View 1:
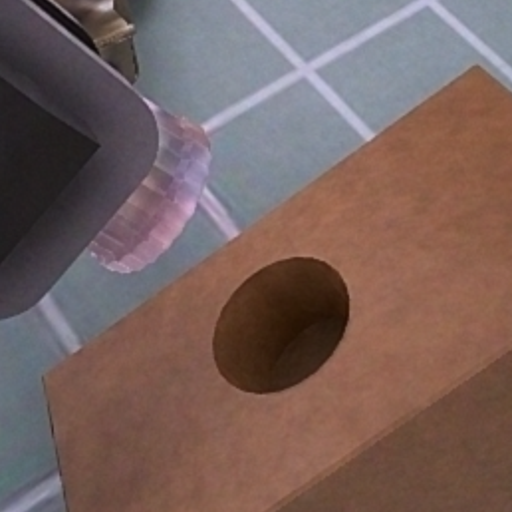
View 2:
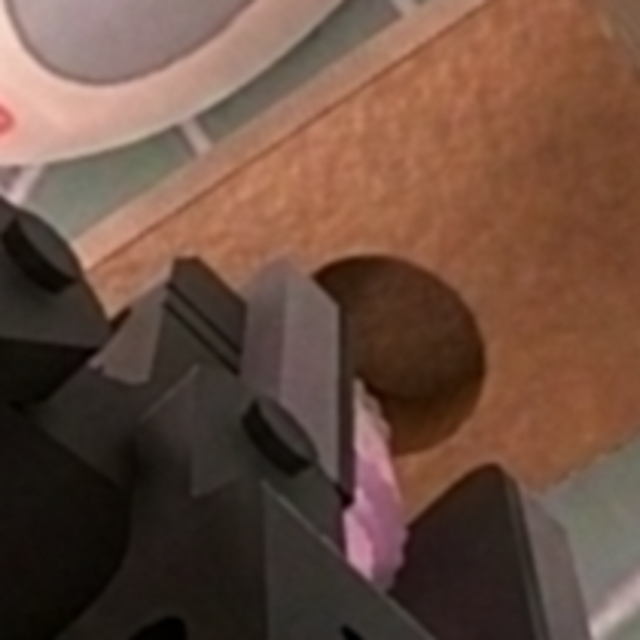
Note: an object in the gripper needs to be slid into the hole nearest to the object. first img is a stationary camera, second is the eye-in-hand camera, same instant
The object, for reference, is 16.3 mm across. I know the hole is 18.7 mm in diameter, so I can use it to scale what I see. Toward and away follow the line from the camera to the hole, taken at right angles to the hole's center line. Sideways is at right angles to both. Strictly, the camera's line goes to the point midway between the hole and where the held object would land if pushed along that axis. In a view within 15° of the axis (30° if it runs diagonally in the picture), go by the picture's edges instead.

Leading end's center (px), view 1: [160, 199]
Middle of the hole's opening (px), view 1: [278, 322]
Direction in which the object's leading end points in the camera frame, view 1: [0.74, 0.47, 0.48]
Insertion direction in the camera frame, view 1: [0.49, 0.60, 0.63]
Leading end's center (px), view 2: [284, 449]
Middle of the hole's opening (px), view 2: [379, 356]
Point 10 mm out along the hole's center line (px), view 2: [354, 397]
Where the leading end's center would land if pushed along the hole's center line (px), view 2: [358, 332]
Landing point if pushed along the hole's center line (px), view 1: [288, 336]
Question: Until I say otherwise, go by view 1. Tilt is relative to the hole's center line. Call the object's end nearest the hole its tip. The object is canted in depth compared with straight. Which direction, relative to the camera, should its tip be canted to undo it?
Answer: Away from the camera
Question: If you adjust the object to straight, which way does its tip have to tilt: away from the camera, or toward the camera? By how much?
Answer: Away from the camera, 11 degrees
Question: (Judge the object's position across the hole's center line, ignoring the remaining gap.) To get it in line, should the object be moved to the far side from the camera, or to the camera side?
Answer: To the far side from the camera, 2.7 mm.
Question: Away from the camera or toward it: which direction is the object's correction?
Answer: Away from the camera.
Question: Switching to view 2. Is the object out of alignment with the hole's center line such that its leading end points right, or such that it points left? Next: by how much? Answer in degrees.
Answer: 14 deg left
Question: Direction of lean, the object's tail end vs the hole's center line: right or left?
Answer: Right
